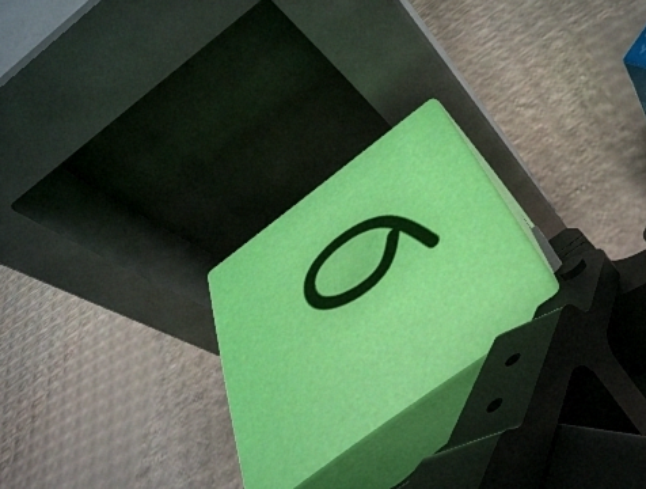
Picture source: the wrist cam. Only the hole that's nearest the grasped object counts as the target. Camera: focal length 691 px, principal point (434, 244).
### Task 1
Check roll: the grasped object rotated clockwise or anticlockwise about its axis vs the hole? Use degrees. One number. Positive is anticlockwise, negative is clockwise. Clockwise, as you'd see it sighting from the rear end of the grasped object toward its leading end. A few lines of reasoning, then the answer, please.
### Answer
Across its leading end, its midline runs from (293, 329) to (498, 179)
Matched to the hole, that would run from (294, 329) to (498, 178)
So it's rolled about 1° clockwise
Answer: -1

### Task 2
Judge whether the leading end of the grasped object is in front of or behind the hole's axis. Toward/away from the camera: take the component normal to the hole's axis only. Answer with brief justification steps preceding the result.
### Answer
Leading end at (393, 256), hole at (249, 192)
Gap along the axis ≈ 13.9 mm
Pushed straight in, it lands at (378, 221)
Its miss has a component of 67.4 px away from the viewer
Scale that way ≈ 2.59 px/mm
Offset = 67.4 / 2.59 = 26.0 mm
Answer: Behind

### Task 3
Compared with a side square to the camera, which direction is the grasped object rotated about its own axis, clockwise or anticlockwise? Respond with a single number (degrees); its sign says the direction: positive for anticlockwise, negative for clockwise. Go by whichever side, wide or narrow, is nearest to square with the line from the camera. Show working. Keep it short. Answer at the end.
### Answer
Across its leading end, its midline runs from (293, 329) to (498, 179)
Square to the camera, that would run from (272, 309) to (510, 204)
So it's rolled about 18° anticlockwise
Answer: 18

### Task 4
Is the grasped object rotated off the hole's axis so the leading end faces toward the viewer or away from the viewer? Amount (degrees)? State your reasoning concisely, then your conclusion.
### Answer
If it were straight, the grasped object would be seen about 52° from end-on
It's seen about 45° from end-on
Its rear end leans 52 - 45 = 7° toward the viewer, so its leading end points away from the viewer
Answer: Away, 7°
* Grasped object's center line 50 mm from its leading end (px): (457, 402)
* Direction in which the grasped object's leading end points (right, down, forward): [-0.33, -0.64, 0.70]
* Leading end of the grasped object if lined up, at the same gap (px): (260, 232)
